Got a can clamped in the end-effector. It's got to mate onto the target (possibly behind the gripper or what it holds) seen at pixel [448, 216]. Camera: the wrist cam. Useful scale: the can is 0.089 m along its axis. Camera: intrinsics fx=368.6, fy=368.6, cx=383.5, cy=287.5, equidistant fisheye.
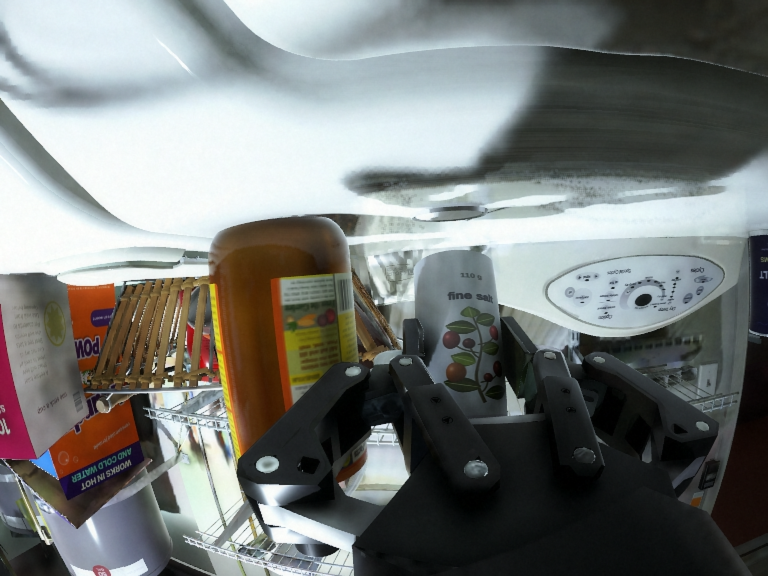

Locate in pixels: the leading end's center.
(453,269)
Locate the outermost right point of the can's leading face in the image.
(493,266)
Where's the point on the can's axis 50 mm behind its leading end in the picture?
(460,367)
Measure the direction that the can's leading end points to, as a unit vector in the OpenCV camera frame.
[0.00, -0.92, 0.40]
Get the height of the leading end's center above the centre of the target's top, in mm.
27.1 mm
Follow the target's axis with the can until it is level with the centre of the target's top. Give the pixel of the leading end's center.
(449,216)
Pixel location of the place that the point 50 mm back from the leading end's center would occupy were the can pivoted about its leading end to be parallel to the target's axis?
(457,366)
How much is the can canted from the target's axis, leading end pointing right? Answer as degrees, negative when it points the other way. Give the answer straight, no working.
-1
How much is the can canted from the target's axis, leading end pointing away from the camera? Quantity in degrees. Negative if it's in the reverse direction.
26
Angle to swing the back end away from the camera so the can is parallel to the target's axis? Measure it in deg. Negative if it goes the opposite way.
26
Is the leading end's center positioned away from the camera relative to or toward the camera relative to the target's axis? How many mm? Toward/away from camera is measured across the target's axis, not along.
Hard to tell from this view: somewhere between 12.0 mm toward and 4.0 mm away. I'd look again from closer, or from another side.
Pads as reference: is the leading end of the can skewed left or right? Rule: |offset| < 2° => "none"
none
